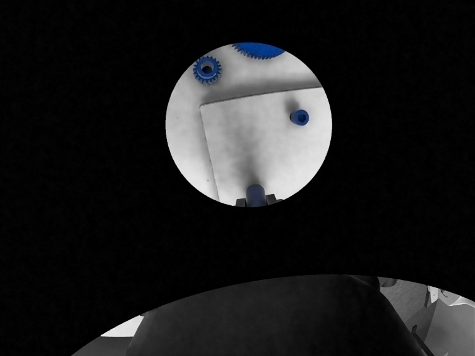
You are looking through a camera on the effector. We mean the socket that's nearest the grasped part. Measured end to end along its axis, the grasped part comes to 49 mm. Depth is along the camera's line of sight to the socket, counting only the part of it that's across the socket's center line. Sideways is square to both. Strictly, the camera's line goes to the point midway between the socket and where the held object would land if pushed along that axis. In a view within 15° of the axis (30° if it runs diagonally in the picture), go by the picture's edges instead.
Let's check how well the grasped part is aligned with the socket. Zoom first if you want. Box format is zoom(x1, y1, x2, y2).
zoom(200, 140, 300, 240)
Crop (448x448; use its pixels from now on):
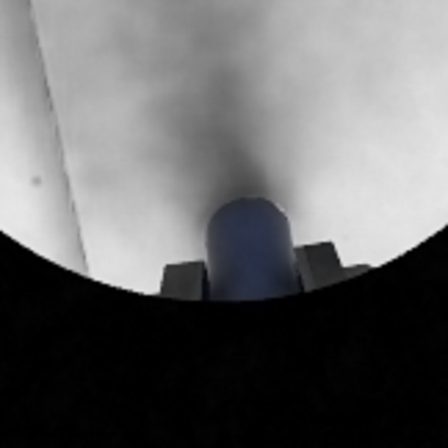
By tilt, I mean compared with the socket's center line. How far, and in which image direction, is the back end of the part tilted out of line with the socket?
12° to the left
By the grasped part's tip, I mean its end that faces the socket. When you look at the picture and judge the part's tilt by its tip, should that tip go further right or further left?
The tip should go further left.
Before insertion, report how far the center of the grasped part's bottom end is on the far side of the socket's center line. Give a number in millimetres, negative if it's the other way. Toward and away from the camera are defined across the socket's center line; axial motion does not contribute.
-2.1
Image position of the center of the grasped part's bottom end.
(248, 234)
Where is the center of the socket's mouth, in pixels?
(248, 238)
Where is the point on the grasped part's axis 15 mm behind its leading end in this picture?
(253, 277)
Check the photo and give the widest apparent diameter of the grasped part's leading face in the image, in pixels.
85
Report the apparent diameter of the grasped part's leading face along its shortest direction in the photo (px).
73
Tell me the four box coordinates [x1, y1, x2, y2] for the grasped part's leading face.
[205, 196, 290, 270]
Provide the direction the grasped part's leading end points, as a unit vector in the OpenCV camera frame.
[0.01, -0.45, 0.89]
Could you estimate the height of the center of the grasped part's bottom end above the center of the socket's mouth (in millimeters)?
2.7
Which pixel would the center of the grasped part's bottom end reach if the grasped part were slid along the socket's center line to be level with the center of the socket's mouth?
(245, 229)
